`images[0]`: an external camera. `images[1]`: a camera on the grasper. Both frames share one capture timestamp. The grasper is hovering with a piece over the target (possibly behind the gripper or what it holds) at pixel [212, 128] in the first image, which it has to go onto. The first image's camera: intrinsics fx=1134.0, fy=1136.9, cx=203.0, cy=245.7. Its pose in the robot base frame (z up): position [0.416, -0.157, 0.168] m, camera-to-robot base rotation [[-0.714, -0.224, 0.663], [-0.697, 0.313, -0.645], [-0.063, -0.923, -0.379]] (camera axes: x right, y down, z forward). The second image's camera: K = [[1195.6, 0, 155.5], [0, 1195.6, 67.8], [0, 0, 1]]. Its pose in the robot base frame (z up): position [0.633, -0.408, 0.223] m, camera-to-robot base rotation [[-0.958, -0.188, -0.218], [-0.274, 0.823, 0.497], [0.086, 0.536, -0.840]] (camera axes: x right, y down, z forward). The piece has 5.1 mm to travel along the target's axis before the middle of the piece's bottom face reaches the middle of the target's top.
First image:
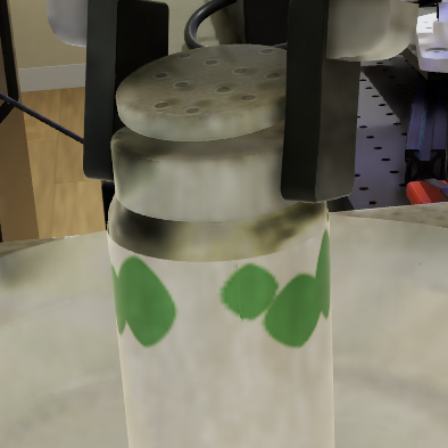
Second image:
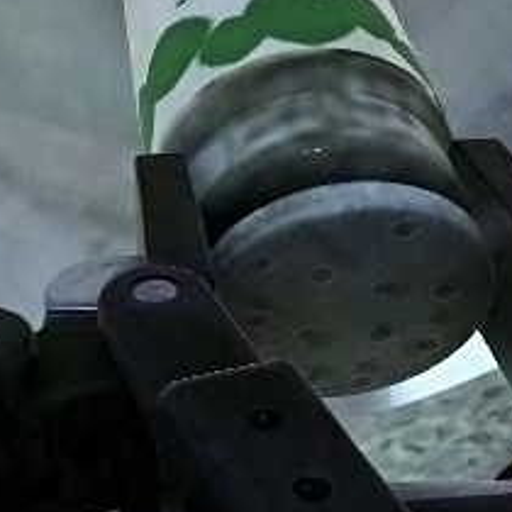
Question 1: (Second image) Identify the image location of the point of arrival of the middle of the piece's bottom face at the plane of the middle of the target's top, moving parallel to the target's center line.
(330, 255)
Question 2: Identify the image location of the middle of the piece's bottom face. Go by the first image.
(215, 101)
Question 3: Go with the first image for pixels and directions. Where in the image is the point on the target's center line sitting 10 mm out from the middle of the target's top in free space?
(209, 79)
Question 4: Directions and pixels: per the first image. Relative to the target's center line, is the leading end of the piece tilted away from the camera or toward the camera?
Away
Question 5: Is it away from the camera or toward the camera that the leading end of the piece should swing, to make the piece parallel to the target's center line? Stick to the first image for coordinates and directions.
Toward
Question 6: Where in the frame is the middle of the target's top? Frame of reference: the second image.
(329, 267)
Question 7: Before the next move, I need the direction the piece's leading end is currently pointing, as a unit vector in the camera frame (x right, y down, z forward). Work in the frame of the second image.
[-0.08, -0.65, 0.76]
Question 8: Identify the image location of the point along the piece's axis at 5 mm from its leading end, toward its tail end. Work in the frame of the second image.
(346, 312)
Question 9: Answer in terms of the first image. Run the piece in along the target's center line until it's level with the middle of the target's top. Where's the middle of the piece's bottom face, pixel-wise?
(216, 126)
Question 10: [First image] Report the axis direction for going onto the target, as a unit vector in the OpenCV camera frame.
[0.06, 0.92, 0.38]
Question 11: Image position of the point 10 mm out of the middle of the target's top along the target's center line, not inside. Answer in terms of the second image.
(346, 320)
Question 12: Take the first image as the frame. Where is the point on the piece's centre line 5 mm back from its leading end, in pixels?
(211, 77)
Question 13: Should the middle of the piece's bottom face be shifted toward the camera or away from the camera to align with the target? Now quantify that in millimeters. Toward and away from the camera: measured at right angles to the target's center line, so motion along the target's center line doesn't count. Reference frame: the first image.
Toward, 2 mm
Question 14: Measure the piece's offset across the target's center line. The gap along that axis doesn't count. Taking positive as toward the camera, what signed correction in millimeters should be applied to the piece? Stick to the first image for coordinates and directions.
+2 mm
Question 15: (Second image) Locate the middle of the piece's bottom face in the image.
(338, 281)
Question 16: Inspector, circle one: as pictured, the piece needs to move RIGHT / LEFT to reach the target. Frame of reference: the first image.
Left
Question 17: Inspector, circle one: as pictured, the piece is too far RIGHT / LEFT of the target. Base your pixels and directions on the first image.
Right
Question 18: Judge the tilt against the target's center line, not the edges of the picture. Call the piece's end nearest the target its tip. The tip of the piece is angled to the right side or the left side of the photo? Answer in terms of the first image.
It is angled to the right side.
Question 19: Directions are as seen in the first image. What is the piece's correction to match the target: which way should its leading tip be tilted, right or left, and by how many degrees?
Left, 4.0 degrees
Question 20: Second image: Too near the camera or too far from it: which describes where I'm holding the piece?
Too near the camera.
